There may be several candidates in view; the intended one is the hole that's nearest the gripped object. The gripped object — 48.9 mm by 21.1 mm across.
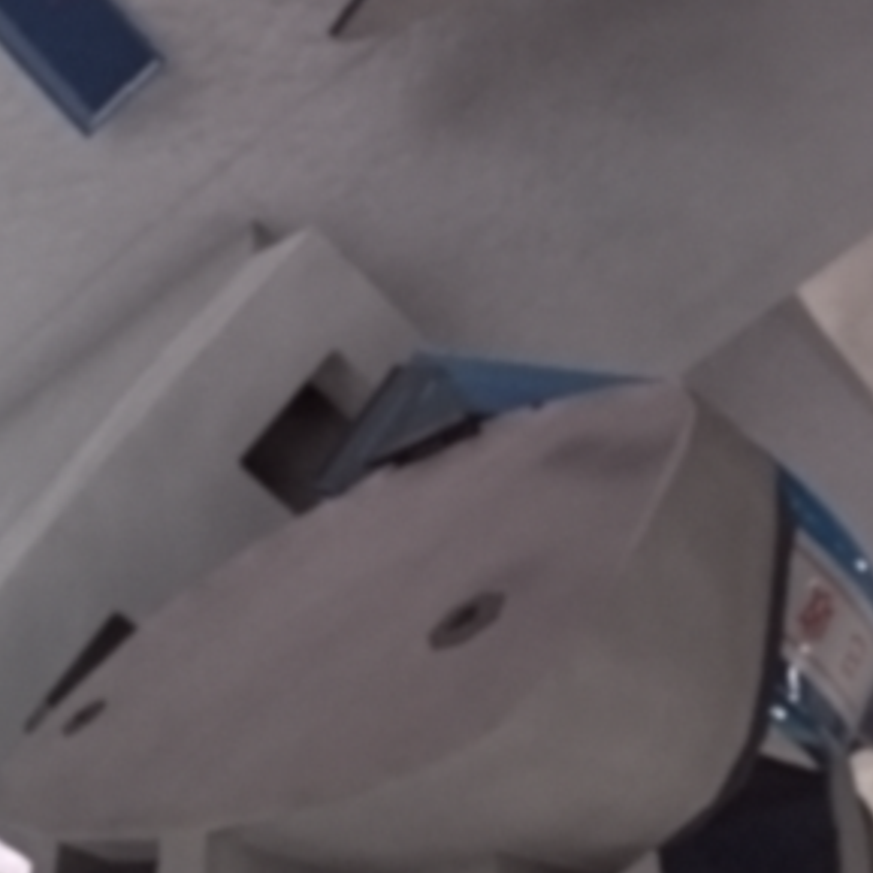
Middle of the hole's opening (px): [405, 514]
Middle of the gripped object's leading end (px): [479, 528]
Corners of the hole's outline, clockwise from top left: [334, 346], [552, 554], [473, 664], [235, 462]
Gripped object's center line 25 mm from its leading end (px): [598, 560]
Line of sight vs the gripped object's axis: 33°
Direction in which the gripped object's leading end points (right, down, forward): [-0.60, 0.04, 0.80]
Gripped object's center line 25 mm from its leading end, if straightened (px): [586, 552]
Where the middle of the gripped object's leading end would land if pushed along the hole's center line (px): [403, 509]
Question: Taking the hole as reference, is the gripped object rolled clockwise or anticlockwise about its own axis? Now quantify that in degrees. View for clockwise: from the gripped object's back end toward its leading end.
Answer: 4° anticlockwise
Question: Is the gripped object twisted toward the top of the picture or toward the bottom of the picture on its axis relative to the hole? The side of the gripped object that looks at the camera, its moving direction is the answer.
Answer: Down
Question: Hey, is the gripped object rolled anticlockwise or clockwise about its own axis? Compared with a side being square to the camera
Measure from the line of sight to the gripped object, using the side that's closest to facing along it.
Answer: Clockwise
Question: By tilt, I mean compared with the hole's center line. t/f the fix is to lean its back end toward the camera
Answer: true
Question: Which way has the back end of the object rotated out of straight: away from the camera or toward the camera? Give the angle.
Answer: Away from the camera, 4°
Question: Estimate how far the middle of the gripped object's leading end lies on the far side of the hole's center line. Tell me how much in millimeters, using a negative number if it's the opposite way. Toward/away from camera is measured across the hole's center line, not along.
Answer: -0.4
